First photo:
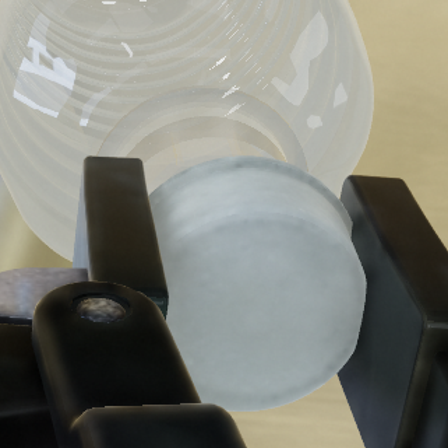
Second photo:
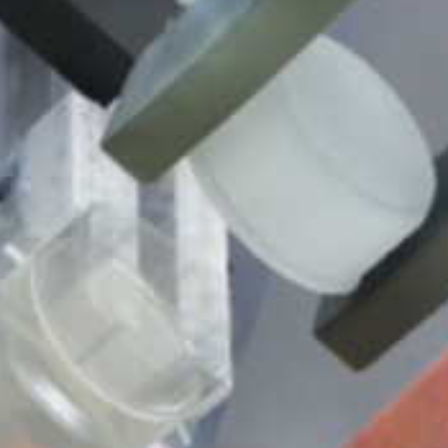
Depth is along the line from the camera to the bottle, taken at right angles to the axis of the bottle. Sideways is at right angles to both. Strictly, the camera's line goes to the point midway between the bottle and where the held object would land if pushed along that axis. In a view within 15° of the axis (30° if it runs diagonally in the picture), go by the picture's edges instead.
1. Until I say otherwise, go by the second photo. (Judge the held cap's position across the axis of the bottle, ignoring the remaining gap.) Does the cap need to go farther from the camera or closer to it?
Closer to the camera, by 3.7 mm.
